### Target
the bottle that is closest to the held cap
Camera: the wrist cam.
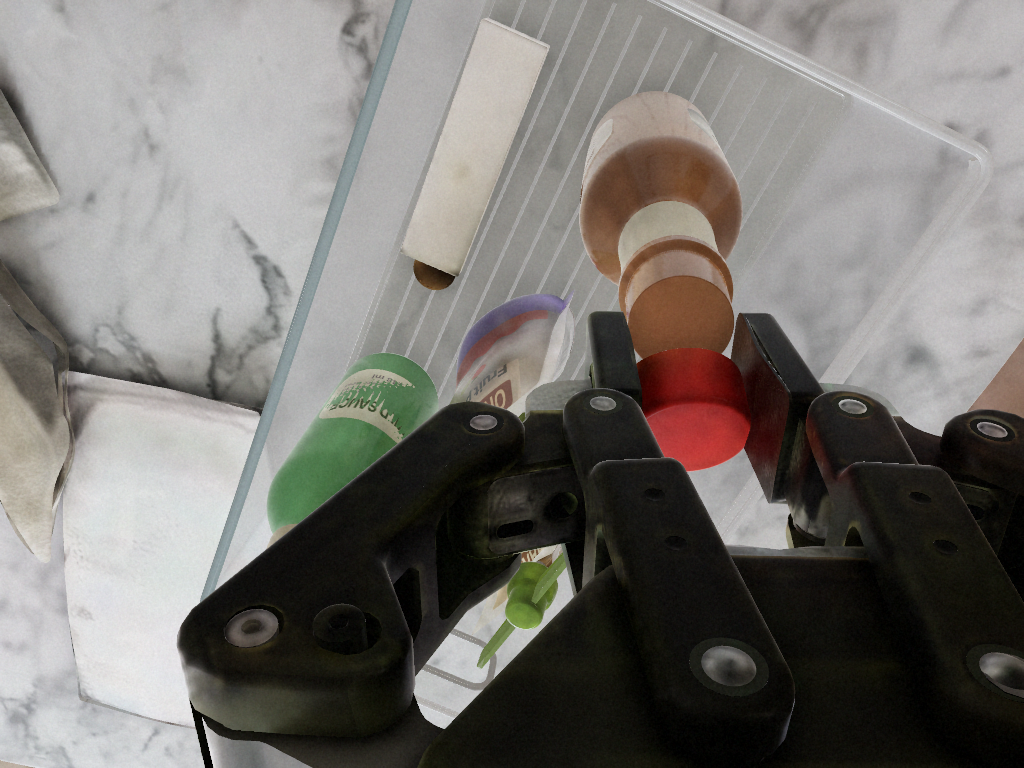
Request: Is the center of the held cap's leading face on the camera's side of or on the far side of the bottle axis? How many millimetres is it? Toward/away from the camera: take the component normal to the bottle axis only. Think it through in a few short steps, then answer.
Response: Leading end at (679, 388), bottle at (680, 325)
Gap along the axis ≈ 16.1 mm
Pushed straight on, it lands at (675, 354)
Its miss has a component of 28.0 px away from the camera
Scale that way ≈ 4.25 px/mm
Offset = 28.0 / 4.25 = 6.6 mm
=> 6.6 mm to the far side
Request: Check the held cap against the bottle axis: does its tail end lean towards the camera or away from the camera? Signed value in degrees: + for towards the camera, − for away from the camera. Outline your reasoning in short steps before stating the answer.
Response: If it were straight, the held cap would be seen about 27° from end-on
It's seen about 53° from end-on
Its tail end leans 53 - 27 = 26° away from the camera, so its leading end points towards the camera
=> -26
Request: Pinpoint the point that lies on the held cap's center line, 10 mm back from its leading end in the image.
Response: (684, 429)
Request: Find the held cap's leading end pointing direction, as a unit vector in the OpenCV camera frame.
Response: [0.03, -0.79, 0.62]
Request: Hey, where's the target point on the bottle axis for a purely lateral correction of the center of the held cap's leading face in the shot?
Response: (684, 357)
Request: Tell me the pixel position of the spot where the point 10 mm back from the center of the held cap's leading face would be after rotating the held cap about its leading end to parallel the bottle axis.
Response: (682, 412)
